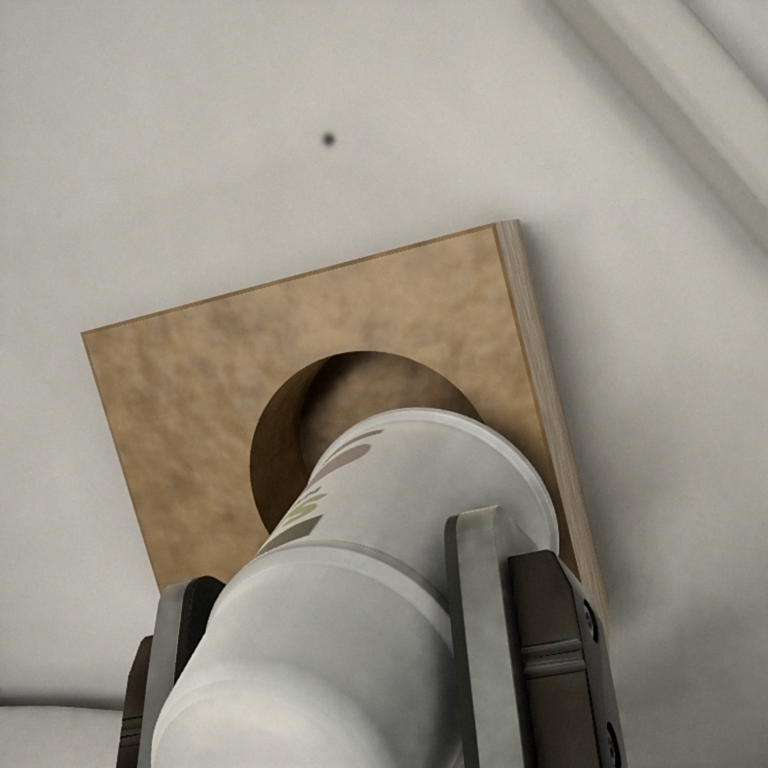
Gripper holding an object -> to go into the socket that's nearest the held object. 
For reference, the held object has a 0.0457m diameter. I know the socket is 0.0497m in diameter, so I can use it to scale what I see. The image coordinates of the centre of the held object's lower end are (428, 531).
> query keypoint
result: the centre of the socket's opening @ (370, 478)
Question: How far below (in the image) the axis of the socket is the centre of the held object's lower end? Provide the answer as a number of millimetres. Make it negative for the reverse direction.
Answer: 4.8
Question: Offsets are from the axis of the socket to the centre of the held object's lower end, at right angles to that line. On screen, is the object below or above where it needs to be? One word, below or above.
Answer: below
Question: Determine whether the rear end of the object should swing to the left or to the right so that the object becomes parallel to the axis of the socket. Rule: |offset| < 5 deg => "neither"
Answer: neither
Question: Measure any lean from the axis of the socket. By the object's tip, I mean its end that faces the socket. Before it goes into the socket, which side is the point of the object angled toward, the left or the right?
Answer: It's angled toward the right.
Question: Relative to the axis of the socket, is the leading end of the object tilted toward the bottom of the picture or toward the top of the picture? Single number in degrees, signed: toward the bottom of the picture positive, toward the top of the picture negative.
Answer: -4
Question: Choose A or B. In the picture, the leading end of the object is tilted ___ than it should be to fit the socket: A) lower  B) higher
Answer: B
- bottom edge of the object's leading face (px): (429, 646)
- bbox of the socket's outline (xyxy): [249, 350, 500, 599]
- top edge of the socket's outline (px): (370, 350)
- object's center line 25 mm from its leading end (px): (387, 597)
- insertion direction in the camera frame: [0.24, -0.19, 0.95]
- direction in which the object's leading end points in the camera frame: [0.29, -0.25, 0.92]
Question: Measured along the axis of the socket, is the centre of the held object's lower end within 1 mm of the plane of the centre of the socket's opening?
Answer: no
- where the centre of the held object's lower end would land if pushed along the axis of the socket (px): (440, 508)
